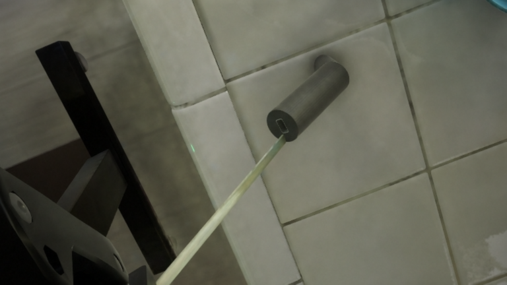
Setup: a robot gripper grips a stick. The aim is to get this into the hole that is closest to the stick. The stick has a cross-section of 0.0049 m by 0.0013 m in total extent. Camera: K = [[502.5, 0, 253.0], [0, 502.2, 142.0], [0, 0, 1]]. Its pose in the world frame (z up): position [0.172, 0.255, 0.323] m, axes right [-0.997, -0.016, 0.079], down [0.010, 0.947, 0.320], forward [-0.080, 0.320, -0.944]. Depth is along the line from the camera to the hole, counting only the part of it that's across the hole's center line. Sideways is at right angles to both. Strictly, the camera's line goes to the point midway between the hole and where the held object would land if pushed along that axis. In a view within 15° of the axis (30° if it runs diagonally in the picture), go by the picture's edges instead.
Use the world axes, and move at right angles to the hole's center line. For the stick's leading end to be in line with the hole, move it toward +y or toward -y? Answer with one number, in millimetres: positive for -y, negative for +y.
+6.5

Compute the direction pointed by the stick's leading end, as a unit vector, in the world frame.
[-0.48, -0.17, -0.86]

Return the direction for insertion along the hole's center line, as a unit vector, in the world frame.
[-0.62, -0.29, -0.73]

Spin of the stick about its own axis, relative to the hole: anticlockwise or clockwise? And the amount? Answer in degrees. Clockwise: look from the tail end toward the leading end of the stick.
Can't tell exactly from this view: somewhere between 43 degrees clockwise and 7 degrees clockwise. A closer look or another angle would help.

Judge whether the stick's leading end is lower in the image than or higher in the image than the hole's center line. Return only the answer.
Lower

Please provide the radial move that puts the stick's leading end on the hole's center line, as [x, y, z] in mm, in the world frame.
[2.1, -6.5, 0.8]

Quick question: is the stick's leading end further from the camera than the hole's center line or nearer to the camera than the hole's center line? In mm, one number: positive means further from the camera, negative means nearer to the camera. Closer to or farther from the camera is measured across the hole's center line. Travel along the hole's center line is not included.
+4.2

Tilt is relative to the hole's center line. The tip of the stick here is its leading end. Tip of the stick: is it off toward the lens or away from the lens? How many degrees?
Away from the lens, 13°

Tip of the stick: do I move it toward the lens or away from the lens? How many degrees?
Toward the lens, 13°
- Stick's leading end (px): (284, 138)
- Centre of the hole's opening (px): (282, 126)
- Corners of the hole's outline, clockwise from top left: (275, 120), (281, 119), (288, 131), (282, 133)
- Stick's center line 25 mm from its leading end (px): (265, 160)
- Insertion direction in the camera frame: [0.56, -0.52, 0.65]
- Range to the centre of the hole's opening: 26.7 cm
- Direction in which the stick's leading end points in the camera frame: [0.41, -0.44, 0.80]
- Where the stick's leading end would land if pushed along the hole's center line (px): (285, 137)
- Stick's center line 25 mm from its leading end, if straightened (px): (258, 163)
